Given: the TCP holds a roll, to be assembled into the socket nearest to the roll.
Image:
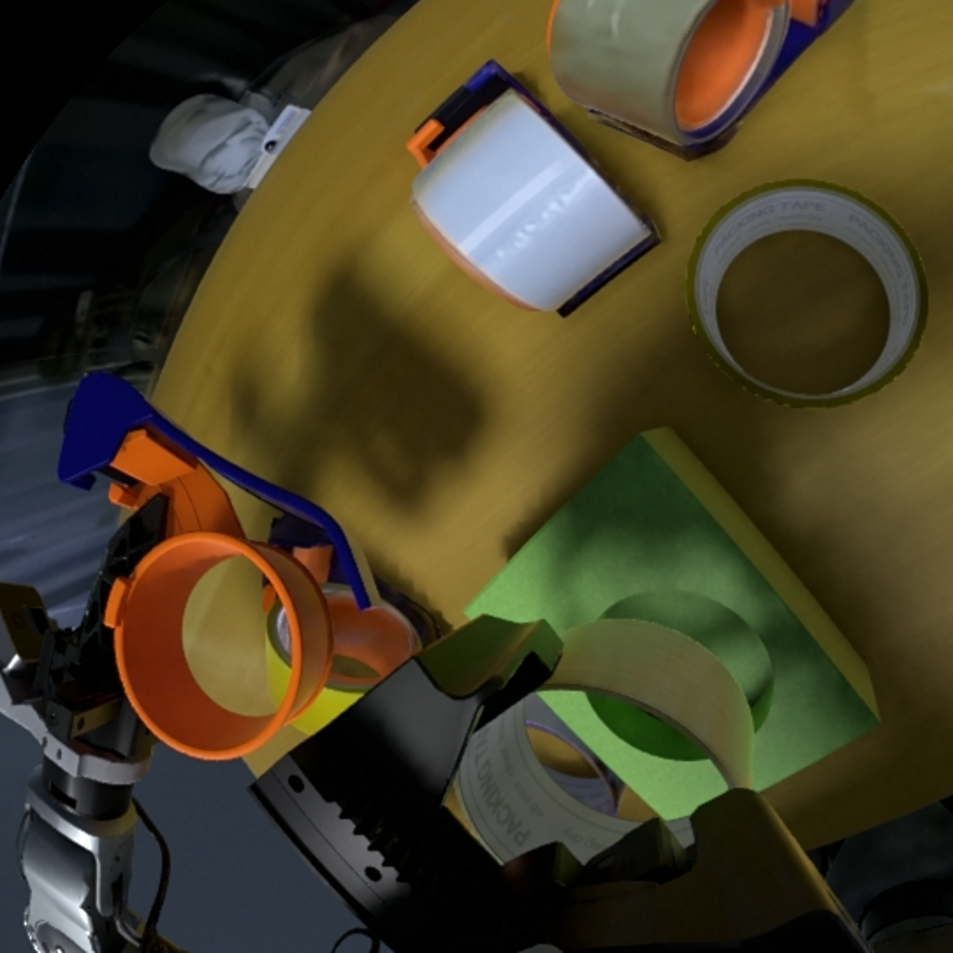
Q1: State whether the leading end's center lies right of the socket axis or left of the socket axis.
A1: left
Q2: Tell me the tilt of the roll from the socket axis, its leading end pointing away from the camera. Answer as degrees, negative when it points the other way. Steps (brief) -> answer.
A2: If it were straight, the roll would be seen about 40° from end-on
It's seen about 34° from end-on
Its back end leans 40 - 34 = 6° toward the camera, so its leading end points away from the camera
Answer: 6
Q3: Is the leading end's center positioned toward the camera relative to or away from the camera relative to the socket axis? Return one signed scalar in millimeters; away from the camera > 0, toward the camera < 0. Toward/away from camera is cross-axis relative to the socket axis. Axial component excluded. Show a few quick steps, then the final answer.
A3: Leading end at (630, 733), socket at (673, 683)
Gap along the axis ≈ 47.6 mm
Pushed straight in, it lands at (663, 665)
Its miss has a component of 11.8 px toward the camera
Scale that way ≈ 2.08 px/mm
Offset = 11.8 / 2.08 = 5.7 mm
Answer: -5.7
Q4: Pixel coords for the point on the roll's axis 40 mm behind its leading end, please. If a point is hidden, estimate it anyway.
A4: (594, 808)
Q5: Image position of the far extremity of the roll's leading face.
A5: (595, 813)
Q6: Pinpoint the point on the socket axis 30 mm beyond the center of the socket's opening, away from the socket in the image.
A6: (656, 724)
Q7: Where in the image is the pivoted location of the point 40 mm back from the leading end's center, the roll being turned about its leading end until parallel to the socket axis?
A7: (589, 817)
